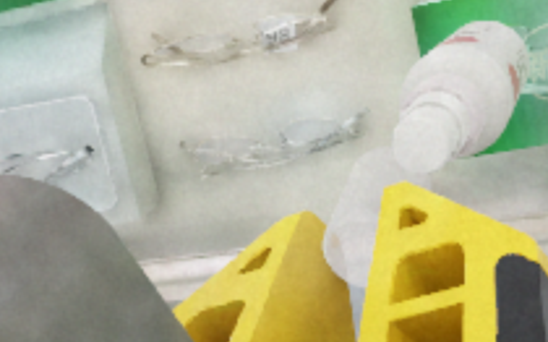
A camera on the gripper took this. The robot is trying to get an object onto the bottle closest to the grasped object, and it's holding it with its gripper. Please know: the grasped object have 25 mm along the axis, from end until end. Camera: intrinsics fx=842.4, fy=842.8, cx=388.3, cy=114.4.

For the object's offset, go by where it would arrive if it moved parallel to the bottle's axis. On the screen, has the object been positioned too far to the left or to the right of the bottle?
It has been positioned too far to the left.
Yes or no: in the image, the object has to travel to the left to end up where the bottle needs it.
No
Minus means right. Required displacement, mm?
-4.2 mm
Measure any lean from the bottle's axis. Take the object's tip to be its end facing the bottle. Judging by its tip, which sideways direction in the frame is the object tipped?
Left
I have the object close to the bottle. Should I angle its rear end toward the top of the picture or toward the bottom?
Top
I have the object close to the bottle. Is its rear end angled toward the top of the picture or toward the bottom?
Bottom
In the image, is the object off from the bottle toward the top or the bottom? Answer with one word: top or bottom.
bottom
